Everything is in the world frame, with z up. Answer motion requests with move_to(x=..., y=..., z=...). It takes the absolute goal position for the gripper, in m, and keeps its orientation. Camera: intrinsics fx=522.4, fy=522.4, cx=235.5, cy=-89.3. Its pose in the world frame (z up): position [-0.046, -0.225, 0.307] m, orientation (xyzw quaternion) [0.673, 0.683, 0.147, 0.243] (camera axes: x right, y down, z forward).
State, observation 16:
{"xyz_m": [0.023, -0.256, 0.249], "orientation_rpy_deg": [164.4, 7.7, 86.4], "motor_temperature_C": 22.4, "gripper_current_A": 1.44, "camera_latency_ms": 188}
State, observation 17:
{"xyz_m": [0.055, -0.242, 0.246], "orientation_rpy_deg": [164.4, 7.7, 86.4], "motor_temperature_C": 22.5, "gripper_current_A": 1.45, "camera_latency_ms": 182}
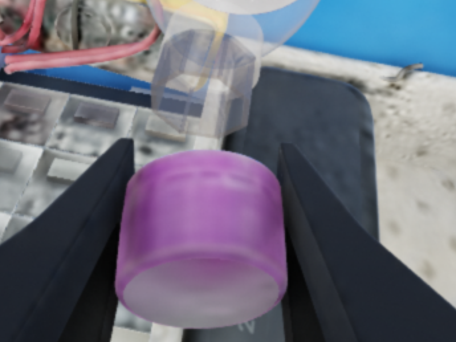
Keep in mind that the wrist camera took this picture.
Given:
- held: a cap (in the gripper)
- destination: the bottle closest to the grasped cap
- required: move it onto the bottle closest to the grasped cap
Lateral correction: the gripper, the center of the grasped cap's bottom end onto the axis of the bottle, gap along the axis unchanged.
move_to(x=0.058, y=-0.247, z=0.246)
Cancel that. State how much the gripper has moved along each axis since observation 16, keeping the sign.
[0.032, 0.014, -0.003]
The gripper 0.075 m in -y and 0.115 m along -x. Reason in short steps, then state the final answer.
Now at [0.055, -0.242, 0.246]
Move by [-0.115, -0.075, 0.000]
x: 0.055 - 0.115 = -0.060
y: -0.242 - 0.075 = -0.317
z: 0.246 + 0.000 = 0.246
=> move_to(x=-0.060, y=-0.317, z=0.246)
